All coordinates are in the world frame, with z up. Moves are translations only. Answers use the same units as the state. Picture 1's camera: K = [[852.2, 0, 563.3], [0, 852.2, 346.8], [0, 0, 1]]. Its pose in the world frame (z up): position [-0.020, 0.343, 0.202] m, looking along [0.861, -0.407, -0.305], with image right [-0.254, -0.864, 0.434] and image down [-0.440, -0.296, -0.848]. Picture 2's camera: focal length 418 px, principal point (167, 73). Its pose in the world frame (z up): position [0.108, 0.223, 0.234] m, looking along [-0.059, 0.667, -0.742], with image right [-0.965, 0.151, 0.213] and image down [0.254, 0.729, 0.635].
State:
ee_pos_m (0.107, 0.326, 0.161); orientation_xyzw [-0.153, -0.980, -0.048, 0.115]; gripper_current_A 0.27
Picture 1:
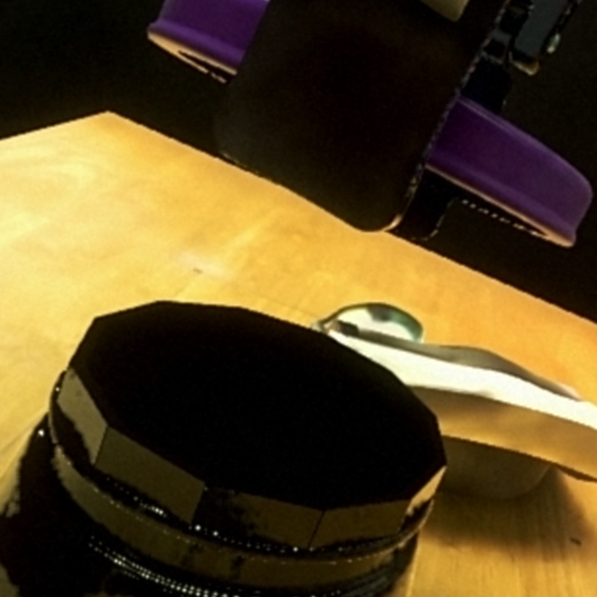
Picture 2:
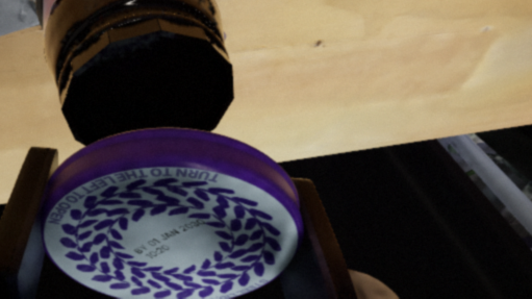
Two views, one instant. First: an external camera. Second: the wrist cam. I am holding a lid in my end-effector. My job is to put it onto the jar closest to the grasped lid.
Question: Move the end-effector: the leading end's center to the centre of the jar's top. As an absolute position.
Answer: (0.104, 0.327, 0.119)

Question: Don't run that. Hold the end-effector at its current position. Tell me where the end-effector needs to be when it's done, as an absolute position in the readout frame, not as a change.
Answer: (0.107, 0.326, 0.161)
